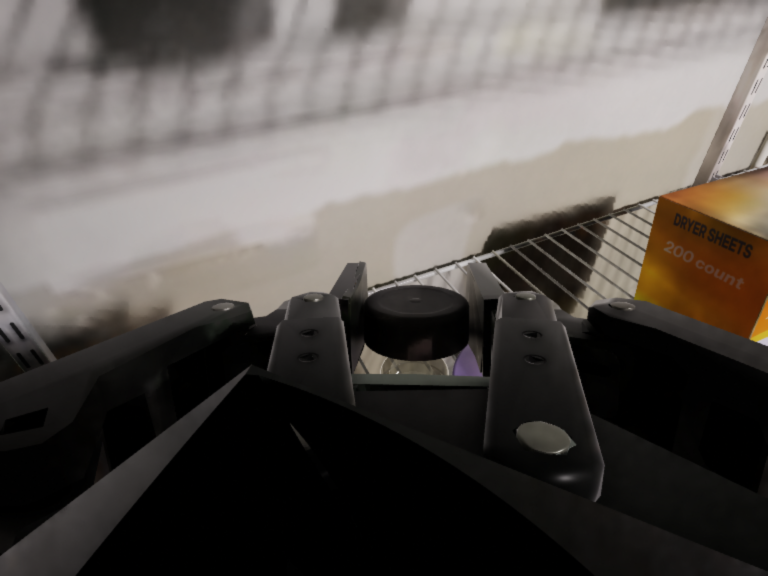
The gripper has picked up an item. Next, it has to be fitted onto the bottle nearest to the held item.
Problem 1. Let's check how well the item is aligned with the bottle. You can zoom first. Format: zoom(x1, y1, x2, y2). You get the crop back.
zoom(210, 220, 540, 550)
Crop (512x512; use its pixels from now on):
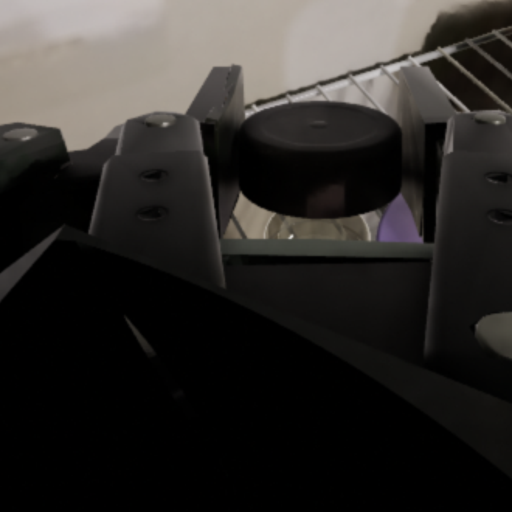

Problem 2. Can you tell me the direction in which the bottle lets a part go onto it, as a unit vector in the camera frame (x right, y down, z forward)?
[0.03, 0.76, 0.64]

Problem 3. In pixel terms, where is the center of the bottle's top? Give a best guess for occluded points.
(317, 233)

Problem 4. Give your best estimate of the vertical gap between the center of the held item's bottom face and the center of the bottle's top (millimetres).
30.8

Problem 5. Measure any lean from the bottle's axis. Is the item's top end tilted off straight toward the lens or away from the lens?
Away from the lens, 22 degrees.

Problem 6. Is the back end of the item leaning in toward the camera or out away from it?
away

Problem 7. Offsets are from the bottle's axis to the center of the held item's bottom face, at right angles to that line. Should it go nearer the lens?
No

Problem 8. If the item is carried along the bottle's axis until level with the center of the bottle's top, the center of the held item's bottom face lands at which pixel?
(317, 281)

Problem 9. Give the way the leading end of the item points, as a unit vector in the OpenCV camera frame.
[0.02, 0.95, 0.32]

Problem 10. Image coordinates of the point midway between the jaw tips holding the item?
(319, 114)

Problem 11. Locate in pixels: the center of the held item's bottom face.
(319, 182)

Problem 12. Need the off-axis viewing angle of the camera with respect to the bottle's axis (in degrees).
40
